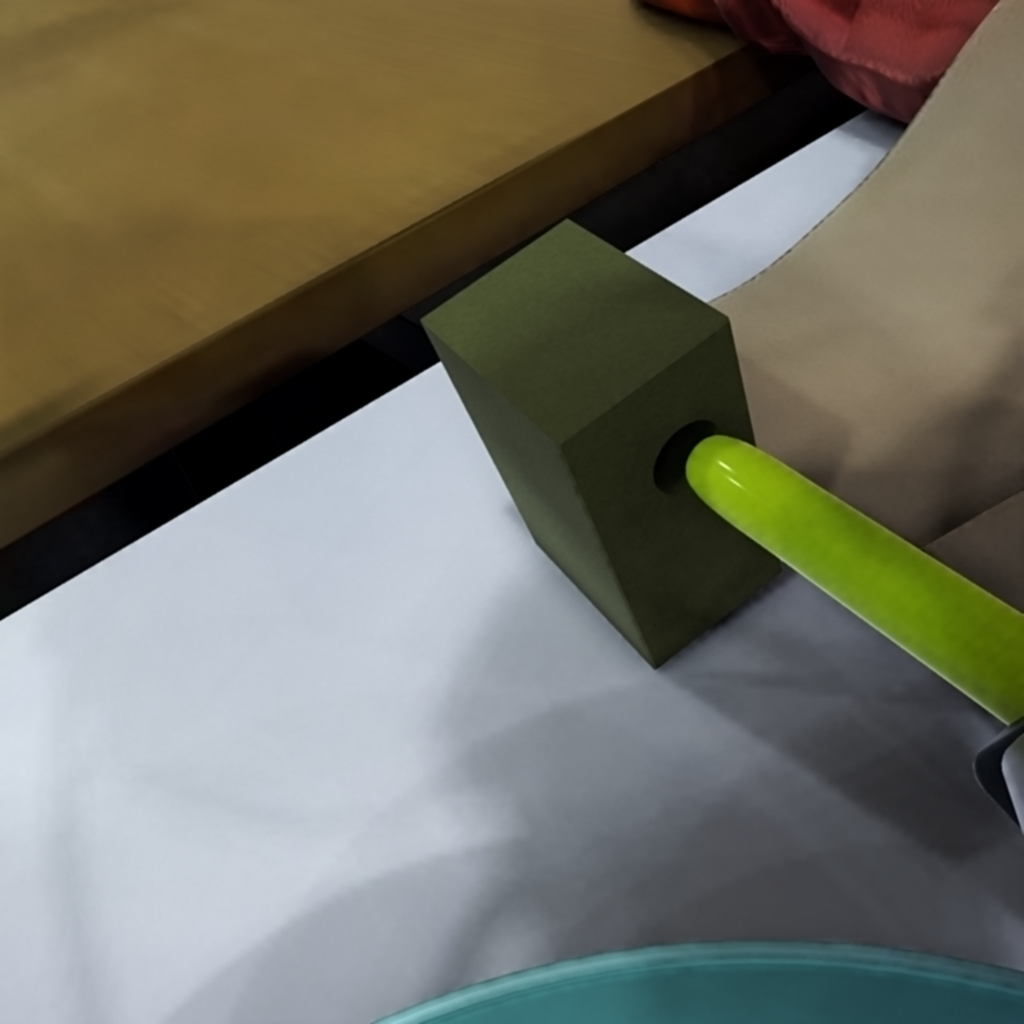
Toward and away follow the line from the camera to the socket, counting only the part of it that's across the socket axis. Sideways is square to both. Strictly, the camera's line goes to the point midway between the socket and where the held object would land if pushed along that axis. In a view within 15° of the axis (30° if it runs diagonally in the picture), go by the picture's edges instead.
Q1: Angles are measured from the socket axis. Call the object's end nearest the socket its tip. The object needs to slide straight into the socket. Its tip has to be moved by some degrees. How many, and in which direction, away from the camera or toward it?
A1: 2 degrees, away from the camera.
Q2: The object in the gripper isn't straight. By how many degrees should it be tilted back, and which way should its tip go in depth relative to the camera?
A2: 2°, tip away from the camera
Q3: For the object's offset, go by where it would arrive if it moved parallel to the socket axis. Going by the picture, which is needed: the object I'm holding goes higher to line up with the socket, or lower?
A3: lower
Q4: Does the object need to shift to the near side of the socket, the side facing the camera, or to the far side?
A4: far
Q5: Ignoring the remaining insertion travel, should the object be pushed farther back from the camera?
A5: Yes.
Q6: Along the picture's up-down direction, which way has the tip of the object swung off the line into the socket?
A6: Downward
